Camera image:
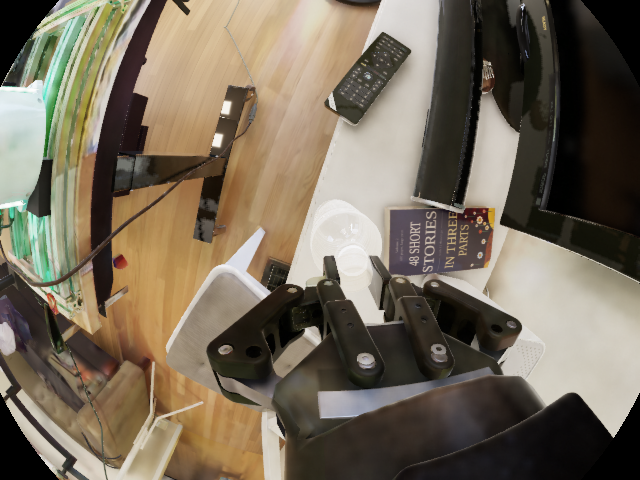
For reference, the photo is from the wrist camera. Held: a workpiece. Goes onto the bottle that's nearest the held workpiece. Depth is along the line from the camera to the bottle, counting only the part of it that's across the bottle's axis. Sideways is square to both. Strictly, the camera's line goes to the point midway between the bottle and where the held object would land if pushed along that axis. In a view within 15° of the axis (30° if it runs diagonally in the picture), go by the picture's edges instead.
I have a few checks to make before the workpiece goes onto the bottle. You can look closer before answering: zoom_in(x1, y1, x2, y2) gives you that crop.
zoom_in(280, 200, 380, 300)
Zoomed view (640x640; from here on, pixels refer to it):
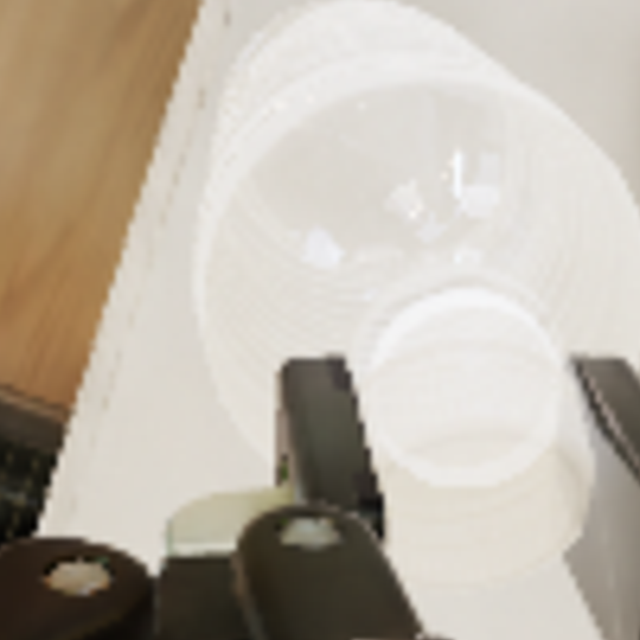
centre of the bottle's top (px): (469, 399)
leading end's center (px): (455, 435)
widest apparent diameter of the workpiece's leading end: 260 px
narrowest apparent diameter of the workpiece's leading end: 180 px
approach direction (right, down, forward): [0.00, -0.24, 0.97]
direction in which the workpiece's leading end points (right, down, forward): [-0.05, -0.62, 0.78]
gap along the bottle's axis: 8 mm
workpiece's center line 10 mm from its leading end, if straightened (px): (468, 470)
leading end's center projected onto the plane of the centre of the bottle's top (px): (446, 410)
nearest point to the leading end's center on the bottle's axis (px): (479, 424)

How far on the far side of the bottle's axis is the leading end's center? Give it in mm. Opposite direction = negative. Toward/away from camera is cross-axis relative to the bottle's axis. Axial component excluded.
0

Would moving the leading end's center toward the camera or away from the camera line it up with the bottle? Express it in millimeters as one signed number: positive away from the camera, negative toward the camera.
0

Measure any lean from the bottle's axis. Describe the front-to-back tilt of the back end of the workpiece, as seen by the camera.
Leaning away from the camera

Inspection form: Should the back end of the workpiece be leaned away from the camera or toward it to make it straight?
The back end should be leaned 24° toward the camera.
